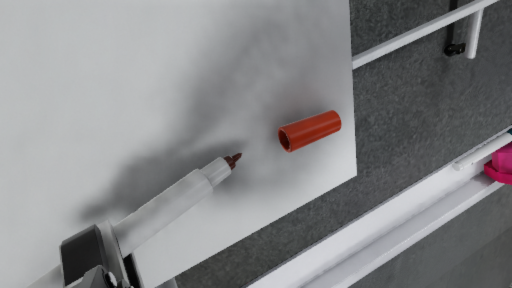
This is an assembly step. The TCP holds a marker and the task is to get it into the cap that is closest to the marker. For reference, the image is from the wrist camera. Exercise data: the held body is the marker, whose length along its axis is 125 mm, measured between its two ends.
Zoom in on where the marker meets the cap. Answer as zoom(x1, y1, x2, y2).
zoom(170, 90, 310, 230)
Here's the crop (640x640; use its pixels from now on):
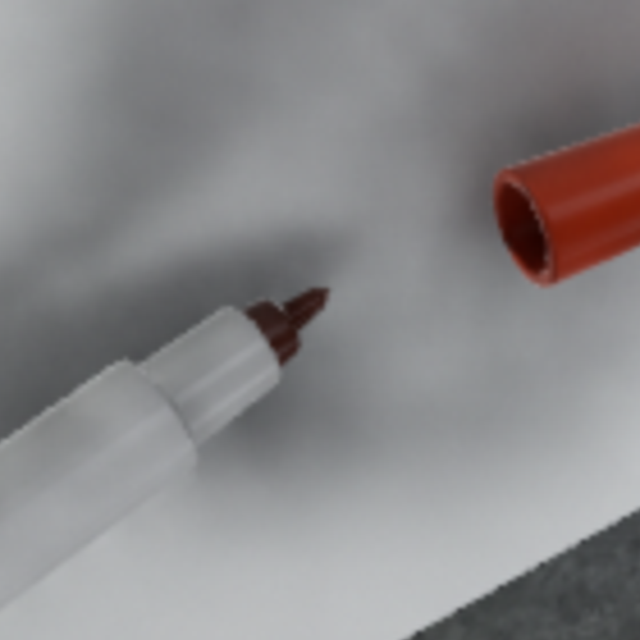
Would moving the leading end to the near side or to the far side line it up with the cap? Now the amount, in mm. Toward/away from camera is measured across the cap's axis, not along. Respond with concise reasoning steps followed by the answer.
Leading end at (330,288), cap at (521,229)
Gap along the axis ≈ 26.6 mm
Pushed straight in, it lands at (518,215)
Its miss has a component of 1.7 px to the near side
Scale that way ≈ 2.91 px/mm
Offset = 1.7 / 2.91 = 0.6 mm
Answer: far side, 0.6 mm
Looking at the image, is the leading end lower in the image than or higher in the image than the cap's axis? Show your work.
Leading end at (330,288), cap at (521,229)
Gap along the axis ≈ 26.6 mm
Pushed straight in, it lands at (518,215)
Its miss has a component of 13.6 px toward the top of the picture
Scale that way ≈ 7.81 px/mm
Offset = 13.6 / 7.81 = 1.7 mm
Answer: higher
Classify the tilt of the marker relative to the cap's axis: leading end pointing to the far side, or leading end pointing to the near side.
far side
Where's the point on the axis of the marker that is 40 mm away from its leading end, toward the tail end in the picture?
(59,483)
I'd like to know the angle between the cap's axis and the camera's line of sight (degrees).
68°
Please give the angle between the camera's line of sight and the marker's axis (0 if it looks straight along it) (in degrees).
69°
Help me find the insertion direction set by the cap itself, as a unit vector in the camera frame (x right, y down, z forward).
[0.89, -0.34, 0.29]
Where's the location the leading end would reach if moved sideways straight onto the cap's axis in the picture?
(334,302)
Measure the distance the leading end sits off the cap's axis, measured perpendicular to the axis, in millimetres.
1.8 mm
